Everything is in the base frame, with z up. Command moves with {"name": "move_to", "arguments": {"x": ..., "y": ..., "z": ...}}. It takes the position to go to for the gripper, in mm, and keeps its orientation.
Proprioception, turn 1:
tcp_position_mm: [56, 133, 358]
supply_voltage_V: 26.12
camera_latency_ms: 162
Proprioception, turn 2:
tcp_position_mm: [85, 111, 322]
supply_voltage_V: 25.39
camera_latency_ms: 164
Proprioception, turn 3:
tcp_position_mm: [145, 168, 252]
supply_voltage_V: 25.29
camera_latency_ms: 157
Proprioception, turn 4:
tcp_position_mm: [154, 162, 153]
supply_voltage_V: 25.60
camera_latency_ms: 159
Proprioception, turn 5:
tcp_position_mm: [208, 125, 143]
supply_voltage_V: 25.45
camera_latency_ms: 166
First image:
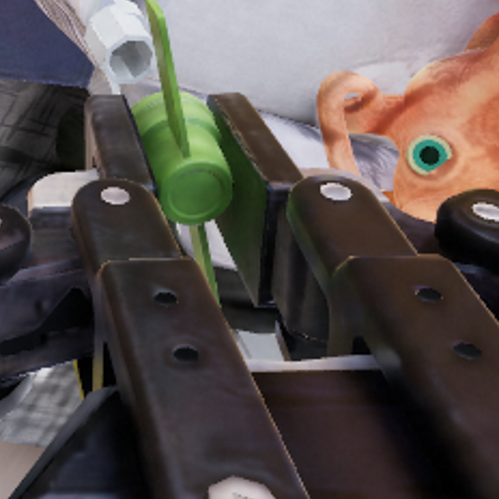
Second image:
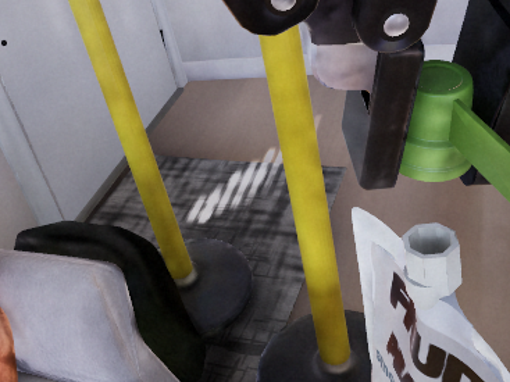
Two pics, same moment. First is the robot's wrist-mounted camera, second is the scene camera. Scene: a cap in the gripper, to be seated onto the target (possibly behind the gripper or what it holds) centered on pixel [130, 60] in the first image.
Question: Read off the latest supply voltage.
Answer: 25.45 V

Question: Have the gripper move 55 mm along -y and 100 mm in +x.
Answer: {"name": "move_to", "arguments": {"x": 308, "y": 70, "z": 143}}

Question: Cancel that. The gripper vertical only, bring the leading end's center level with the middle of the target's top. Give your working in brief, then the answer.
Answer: Now at [208, 125, 143]
Move by [0, 0, -23]
x: 208 + 0 = 208
y: 125 + 0 = 125
z: 143 - 23 = 120
=> {"name": "move_to", "arguments": {"x": 208, "y": 125, "z": 120}}

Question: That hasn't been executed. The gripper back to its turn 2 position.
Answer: {"name": "move_to", "arguments": {"x": 85, "y": 111, "z": 322}}
